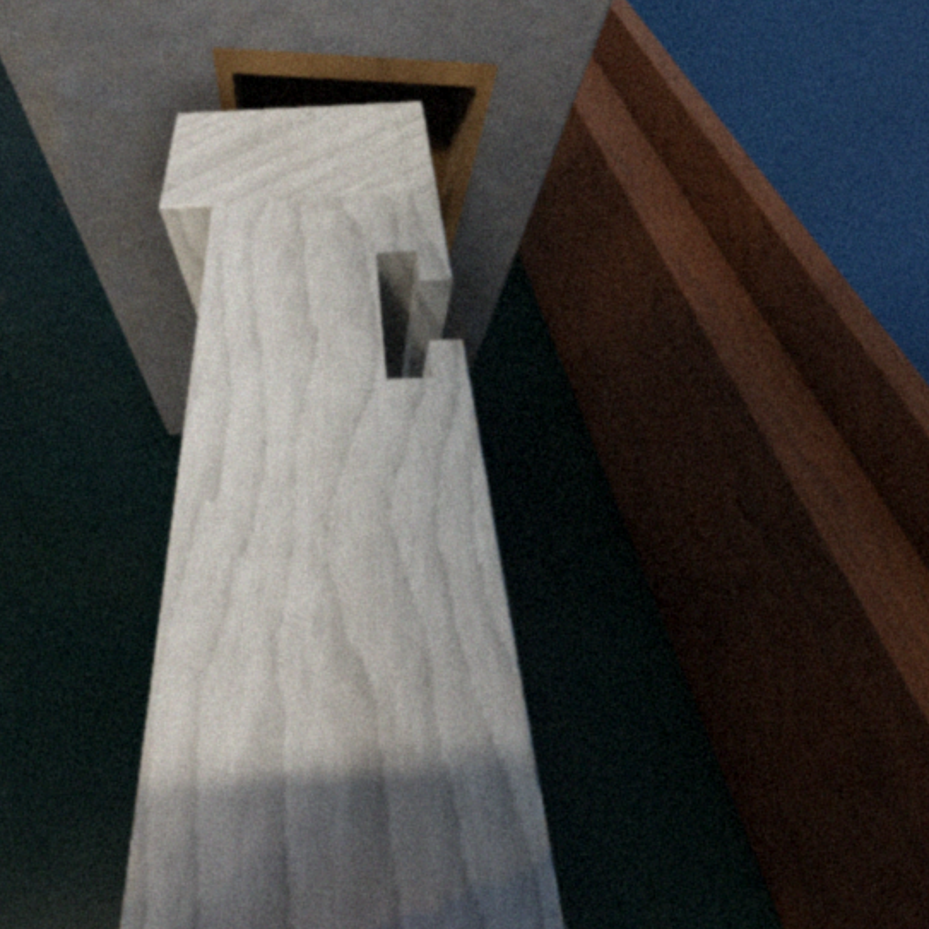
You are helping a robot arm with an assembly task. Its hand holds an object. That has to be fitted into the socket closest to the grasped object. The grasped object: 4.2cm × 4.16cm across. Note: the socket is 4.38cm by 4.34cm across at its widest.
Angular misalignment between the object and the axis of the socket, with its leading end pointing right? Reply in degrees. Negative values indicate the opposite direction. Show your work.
Leading end at (310, 243)
50 mm back along its center line: (311, 430)
If it were straight, that would be at (313, 428)
The difference has a component of 3.0 px left
At about 5.81 px/mm, that's 3.0 / 5.81 = 0.5 mm
Its rear end leans asin(0.5 / 50) = 1° that way, so its leading end points right
So: 1
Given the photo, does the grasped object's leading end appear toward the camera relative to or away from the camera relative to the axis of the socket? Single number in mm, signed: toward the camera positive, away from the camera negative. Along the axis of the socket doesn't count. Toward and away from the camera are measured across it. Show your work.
Leading end at (310, 243), socket at (349, 223)
Gap along the axis ≈ 8.1 mm
Pushed straight in, it lands at (310, 219)
Its miss has a component of 5.1 px toward the camera
Scale that way ≈ 5.22 px/mm
Offset = 5.1 / 5.22 = 1.0 mm
So: 1.0
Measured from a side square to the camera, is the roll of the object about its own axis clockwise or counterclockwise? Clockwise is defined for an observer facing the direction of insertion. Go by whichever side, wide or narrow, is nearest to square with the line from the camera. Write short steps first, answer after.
Across its leading end, its midline runs from (213, 247) to (408, 238)
Square to the camera, that would run from (211, 237) to (407, 248)
So it's rolled about 5° counterclockwise
So: counterclockwise
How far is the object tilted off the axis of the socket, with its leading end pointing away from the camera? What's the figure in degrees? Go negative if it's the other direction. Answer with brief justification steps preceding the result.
Leading end at (310, 243)
50 mm back along its center line: (311, 430)
If it were straight, that would be at (313, 428)
The difference has a component of 2.2 px away from the camera
At about 4.18 px/mm, that's 2.2 / 4.18 = 0.5 mm
Its rear end leans asin(0.5 / 50) = 1° that way, so its leading end points toward the camera
So: -1
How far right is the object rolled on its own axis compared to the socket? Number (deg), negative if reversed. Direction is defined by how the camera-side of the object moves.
-4
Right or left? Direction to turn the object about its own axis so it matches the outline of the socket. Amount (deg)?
right, 4°
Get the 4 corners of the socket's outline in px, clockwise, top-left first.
(232, 73), (477, 87), (423, 318), (262, 315)
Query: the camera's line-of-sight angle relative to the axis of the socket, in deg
28°
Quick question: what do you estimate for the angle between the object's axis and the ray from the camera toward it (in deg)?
30°
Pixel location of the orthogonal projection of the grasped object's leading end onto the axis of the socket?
(350, 246)
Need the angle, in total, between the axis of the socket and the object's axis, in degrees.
1°
